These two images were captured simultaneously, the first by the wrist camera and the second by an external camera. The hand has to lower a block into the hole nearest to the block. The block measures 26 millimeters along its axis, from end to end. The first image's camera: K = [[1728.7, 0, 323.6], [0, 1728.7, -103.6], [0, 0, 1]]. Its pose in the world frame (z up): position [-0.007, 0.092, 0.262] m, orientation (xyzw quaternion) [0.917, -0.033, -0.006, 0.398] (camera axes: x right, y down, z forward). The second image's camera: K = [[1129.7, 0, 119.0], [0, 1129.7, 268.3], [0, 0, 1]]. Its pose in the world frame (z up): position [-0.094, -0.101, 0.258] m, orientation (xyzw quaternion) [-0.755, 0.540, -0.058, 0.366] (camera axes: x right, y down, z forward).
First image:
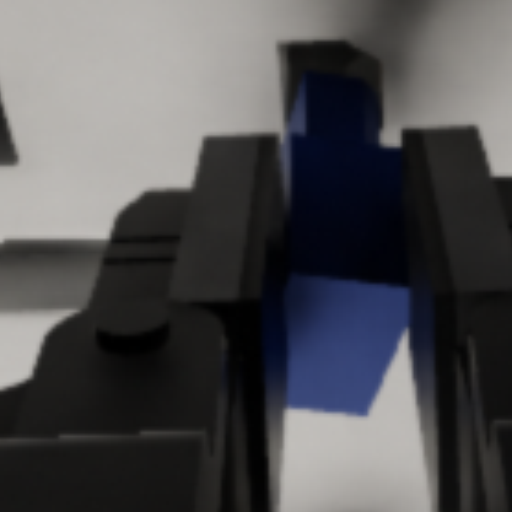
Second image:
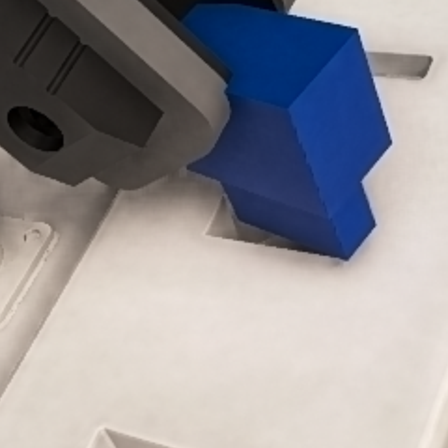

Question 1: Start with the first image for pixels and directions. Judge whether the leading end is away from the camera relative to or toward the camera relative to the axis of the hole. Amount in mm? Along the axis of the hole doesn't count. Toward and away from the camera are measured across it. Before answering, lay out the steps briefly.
The first image: leading end at x=325, y=129, hole at x=331, y=98
The second image: leading end at x=309, y=216, hole at x=286, y=214
Let g be the gap along the axis, d the offset away from the first image's camera, and s the offset to the right in the first image
s ≈ -0.6 mm
In the first image it looks 3.1 mm out along the axis: 0.81 g + 0.59 d = 3.1
In the second image it looks -1.1 mm out along the axis: 0.68 g - 0.43 d + 0.6 s = -1.1
Solving: g = 1.2 mm, d = 3.6 mm
So: away, 3.6 mm

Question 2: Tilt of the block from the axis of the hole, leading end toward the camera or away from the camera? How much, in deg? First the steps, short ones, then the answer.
Leading end at x=325, y=129
20 mm back along its center line: x=329, y=292
If it were straight, that would be at x=328, y=302
The difference has a component of 9.6 px toward the camera
At about 5.43 px/mm, that's 9.6 / 5.43 = 1.8 mm
Its back end leans asin(1.8 / 20) = 5° that way, so its leading end points away from the camera
So: away, 5°

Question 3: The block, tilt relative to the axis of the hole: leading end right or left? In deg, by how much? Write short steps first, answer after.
Leading end at x=325, y=129
20 mm back along its center line: x=329, y=292
If it were straight, that would be at x=328, y=302
The difference has a component of 0.8 px right
At about 10.58 px/mm, that's 0.8 / 10.58 = 0.1 mm
Its back end leans asin(0.1 / 20) = 0° that way
So: 0°

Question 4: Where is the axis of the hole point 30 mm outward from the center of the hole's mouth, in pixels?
x=337, y=368

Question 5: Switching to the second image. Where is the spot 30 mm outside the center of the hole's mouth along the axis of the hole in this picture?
x=227, y=24

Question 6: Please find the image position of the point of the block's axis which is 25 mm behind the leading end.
x=246, y=57

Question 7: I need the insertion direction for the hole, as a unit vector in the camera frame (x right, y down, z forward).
[0.31, 0.62, 0.72]

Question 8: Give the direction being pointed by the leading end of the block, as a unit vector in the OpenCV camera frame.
[0.38, 0.63, 0.67]

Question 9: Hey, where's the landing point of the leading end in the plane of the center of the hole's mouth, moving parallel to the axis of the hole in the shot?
x=311, y=223

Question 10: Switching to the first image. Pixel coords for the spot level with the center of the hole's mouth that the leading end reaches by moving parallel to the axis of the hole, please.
x=325, y=119
